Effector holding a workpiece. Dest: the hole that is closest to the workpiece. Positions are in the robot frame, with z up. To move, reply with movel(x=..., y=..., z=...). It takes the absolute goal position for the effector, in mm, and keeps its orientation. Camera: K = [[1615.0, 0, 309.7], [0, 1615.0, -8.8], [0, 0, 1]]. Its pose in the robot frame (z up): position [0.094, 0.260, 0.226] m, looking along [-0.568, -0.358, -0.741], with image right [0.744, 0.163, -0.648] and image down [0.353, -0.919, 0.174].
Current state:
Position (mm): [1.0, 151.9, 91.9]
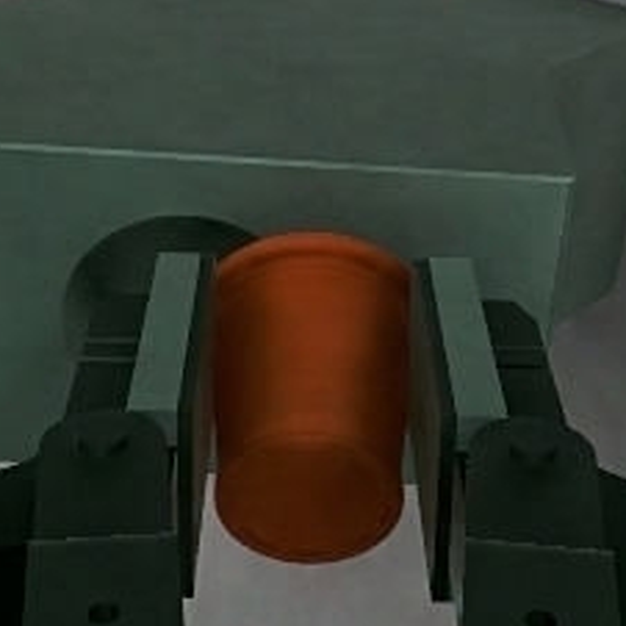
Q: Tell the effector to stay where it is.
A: movel(x=1.0, y=151.9, z=91.9)

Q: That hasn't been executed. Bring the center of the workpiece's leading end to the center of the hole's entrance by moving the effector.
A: movel(x=-15.8, y=144.6, z=96.8)
